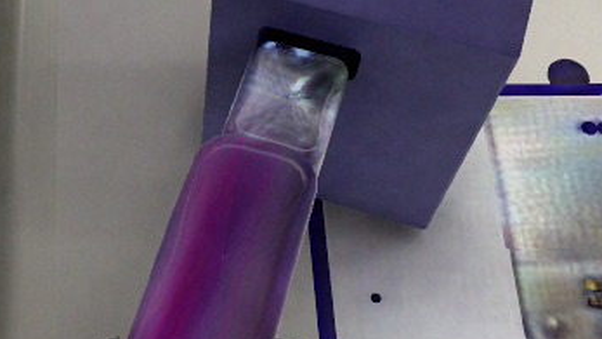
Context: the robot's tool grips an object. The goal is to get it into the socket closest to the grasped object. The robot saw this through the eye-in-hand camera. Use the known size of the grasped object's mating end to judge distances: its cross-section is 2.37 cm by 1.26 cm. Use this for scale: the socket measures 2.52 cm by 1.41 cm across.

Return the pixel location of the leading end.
(301, 61)
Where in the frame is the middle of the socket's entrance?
(307, 53)
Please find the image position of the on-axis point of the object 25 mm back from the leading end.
(275, 140)
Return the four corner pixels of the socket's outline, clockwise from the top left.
(259, 24), (363, 51), (353, 82), (254, 56)
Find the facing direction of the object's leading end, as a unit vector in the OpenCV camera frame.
[0.35, -0.78, 0.51]
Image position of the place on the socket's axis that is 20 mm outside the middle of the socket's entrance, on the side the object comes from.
(284, 122)
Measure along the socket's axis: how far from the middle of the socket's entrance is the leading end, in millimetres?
1.5 mm
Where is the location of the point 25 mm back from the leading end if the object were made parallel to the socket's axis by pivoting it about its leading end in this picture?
(273, 147)
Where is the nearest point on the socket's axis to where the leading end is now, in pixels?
(305, 58)
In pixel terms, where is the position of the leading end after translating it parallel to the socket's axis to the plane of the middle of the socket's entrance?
(303, 56)
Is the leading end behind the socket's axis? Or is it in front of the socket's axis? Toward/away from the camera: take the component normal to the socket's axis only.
Behind
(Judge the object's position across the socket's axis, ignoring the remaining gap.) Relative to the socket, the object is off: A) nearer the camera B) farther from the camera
B
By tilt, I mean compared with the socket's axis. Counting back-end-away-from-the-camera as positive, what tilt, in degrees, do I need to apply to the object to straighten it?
7 degrees
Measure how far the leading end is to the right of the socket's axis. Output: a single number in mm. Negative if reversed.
-0.7
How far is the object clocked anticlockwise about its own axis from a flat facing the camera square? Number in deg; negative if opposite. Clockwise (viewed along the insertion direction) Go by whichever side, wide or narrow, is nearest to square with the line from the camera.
+4
